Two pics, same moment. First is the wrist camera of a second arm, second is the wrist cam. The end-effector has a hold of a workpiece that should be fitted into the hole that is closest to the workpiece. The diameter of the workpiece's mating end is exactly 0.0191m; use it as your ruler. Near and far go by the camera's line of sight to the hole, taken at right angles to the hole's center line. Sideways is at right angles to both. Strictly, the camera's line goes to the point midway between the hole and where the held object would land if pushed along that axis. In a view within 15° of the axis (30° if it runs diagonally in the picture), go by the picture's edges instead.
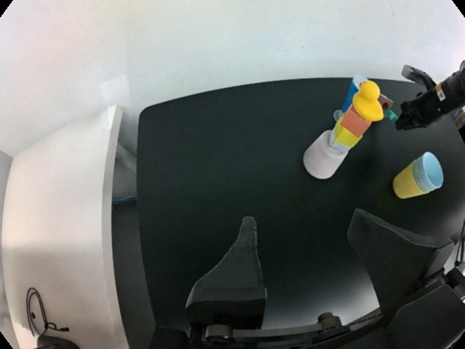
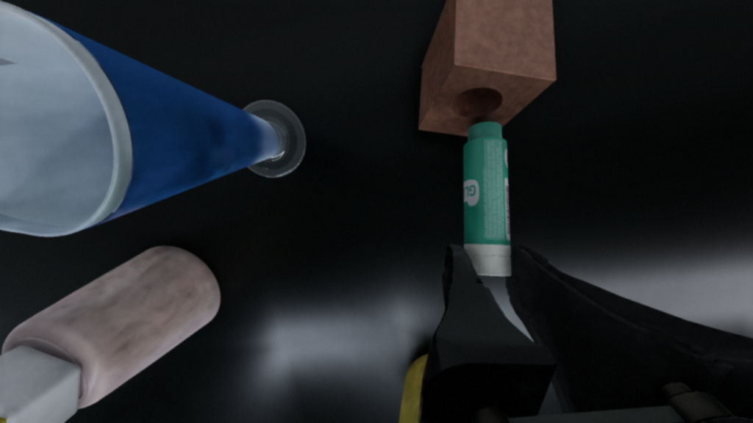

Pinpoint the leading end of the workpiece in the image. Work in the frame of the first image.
(387, 111)
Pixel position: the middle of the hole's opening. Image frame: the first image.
(385, 106)
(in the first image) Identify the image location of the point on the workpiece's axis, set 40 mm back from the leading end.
(395, 119)
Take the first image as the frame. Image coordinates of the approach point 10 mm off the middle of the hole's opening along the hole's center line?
(387, 107)
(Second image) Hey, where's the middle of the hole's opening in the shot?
(475, 103)
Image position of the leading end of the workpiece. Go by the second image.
(484, 129)
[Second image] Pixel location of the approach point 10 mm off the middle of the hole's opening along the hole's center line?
(475, 124)
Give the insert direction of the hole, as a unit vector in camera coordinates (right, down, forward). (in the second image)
[0.09, -0.98, 0.20]
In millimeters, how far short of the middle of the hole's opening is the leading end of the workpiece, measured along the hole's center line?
5 mm
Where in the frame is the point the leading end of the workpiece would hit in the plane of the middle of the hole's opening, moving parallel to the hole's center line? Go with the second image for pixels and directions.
(484, 118)
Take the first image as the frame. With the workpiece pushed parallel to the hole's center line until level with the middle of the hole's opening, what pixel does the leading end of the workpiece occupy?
(386, 110)
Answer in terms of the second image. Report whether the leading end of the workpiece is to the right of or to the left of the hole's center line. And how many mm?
right, 4 mm
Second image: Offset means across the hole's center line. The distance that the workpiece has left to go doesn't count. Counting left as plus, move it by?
4 mm
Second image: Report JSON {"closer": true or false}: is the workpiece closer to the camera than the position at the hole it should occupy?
{"closer": false}
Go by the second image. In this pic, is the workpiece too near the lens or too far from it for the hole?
Too far
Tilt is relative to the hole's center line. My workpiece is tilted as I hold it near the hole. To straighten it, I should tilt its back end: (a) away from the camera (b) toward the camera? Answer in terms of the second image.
b
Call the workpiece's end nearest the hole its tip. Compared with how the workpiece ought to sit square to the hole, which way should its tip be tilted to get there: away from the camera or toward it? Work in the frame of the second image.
Away from the camera
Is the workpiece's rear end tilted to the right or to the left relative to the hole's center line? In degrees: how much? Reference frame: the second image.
right, 1°
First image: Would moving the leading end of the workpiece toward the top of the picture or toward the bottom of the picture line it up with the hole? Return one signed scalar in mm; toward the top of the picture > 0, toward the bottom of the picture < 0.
+8
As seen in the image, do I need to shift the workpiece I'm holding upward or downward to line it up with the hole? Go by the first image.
upward
